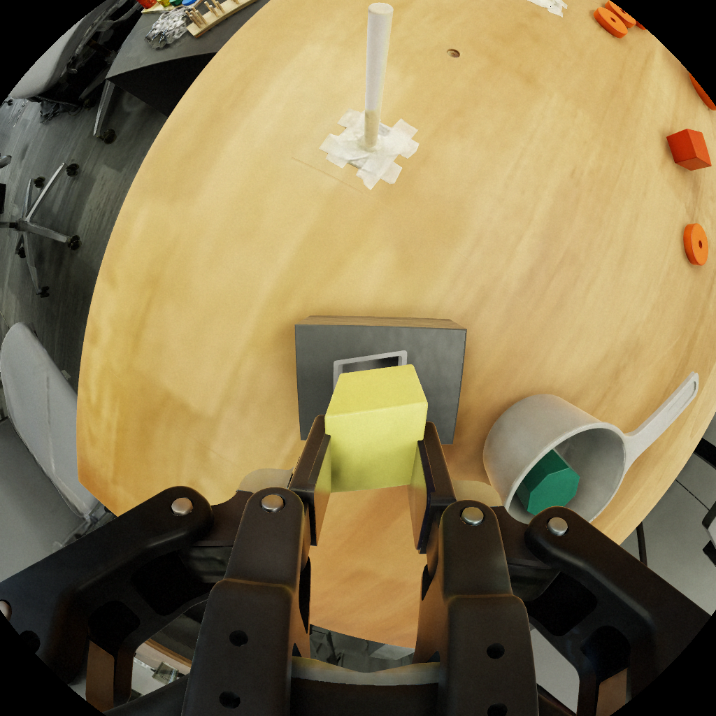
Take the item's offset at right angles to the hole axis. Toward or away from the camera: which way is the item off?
Toward the camera

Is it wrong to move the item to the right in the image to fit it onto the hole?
Yes

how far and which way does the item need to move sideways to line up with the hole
2.9 mm left

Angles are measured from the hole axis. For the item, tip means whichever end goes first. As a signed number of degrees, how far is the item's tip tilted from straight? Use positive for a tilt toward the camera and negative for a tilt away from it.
+2.9°

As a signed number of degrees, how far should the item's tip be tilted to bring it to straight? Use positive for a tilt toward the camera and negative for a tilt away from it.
-2.9°
